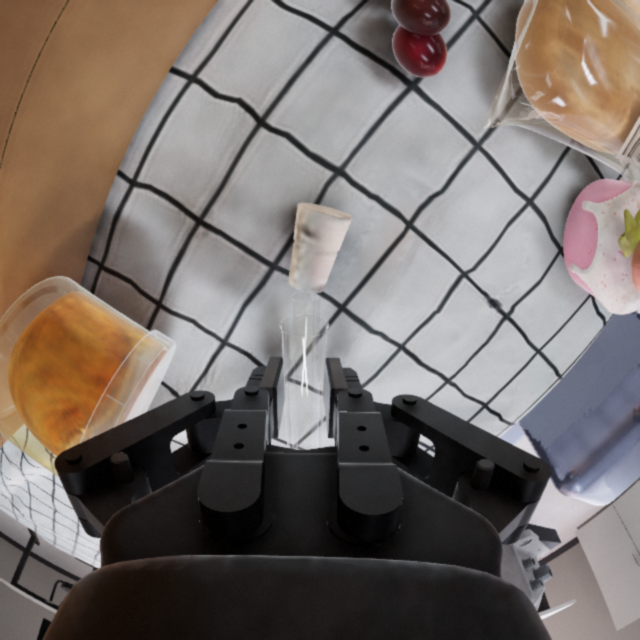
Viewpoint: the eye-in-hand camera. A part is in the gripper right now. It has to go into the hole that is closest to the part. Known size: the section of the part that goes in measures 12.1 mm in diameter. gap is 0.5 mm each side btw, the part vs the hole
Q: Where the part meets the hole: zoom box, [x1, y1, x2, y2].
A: [220, 270, 360, 410]
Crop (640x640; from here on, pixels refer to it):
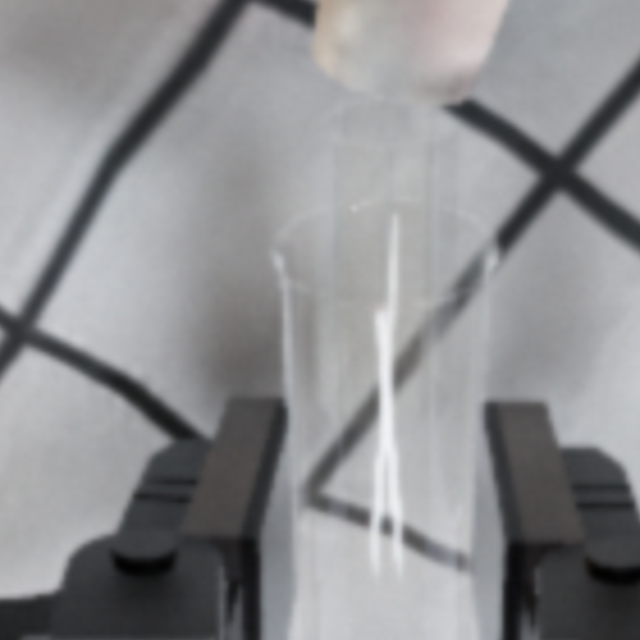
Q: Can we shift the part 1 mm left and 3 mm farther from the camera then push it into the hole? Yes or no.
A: No. Swing the part's rear end 13° left, pivoting on its leading end. Then make that move, and slide it straight in.
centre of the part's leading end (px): (386, 122)
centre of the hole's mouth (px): (392, 71)
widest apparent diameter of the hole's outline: 149 px
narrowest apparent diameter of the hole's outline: 52 px
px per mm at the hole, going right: 11.2
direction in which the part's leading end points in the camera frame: [0.02, -0.89, -0.45]
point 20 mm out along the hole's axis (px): (345, 263)
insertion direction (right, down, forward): [0.24, -0.87, -0.44]
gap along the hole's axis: 4 mm
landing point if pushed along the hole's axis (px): (395, 83)
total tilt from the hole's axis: 13°
